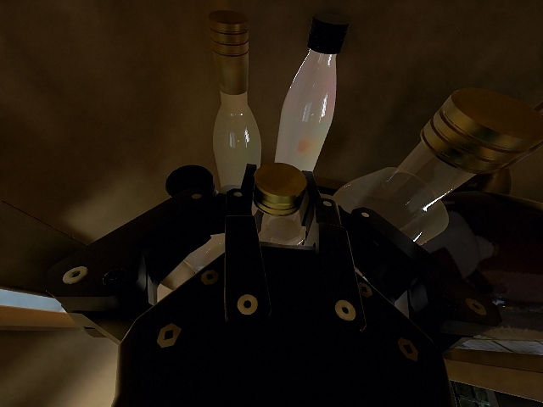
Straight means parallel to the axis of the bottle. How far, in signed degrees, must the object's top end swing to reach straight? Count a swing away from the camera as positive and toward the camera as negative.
-9°
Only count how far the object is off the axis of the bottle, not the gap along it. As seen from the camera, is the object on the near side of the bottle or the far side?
far
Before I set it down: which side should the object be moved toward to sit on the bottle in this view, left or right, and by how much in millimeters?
Right, 9.8 millimeters
